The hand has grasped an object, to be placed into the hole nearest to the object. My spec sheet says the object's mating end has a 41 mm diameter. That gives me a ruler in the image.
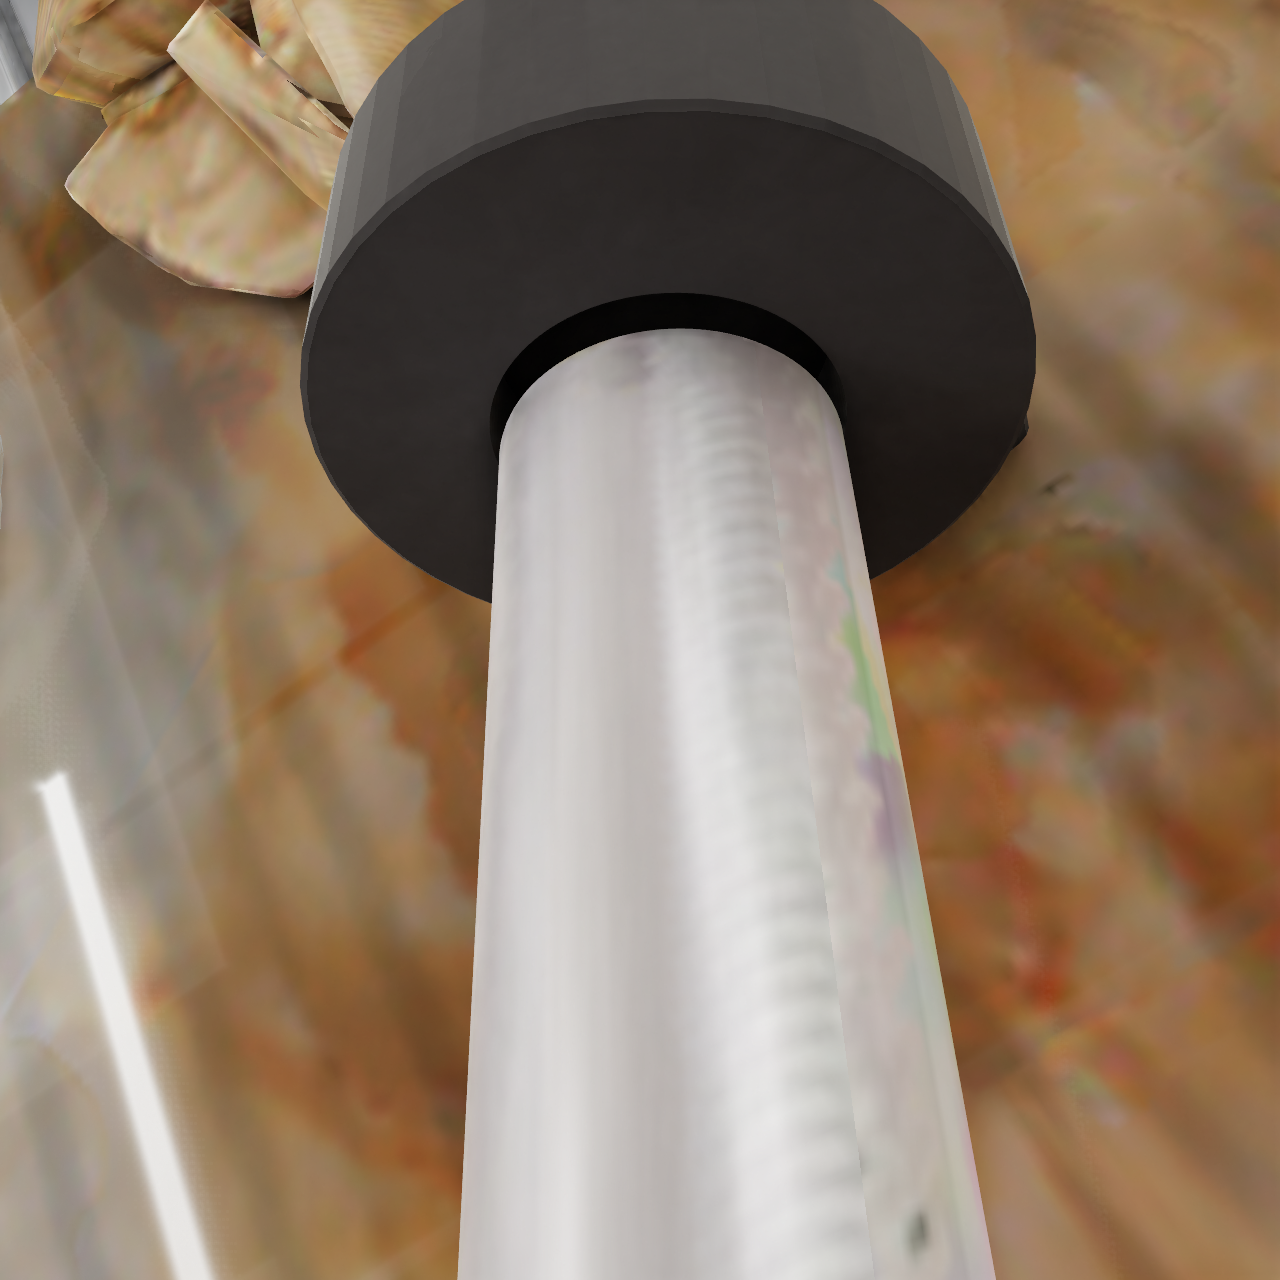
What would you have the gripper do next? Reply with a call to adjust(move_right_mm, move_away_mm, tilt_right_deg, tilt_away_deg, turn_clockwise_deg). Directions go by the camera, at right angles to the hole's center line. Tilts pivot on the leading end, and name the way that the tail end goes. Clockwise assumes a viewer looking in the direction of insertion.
adjust(-0.2, -1.9, 0, 1, 0)
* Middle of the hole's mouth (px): (668, 434)
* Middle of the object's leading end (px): (671, 456)
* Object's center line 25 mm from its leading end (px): (681, 625)
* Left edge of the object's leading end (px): (501, 467)
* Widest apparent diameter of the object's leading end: 343 px
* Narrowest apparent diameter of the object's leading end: 239 px
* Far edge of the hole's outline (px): (674, 544)
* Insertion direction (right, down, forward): [-0.03, -0.83, 0.56]
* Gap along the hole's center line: 2.0 mm
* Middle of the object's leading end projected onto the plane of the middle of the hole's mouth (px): (670, 444)
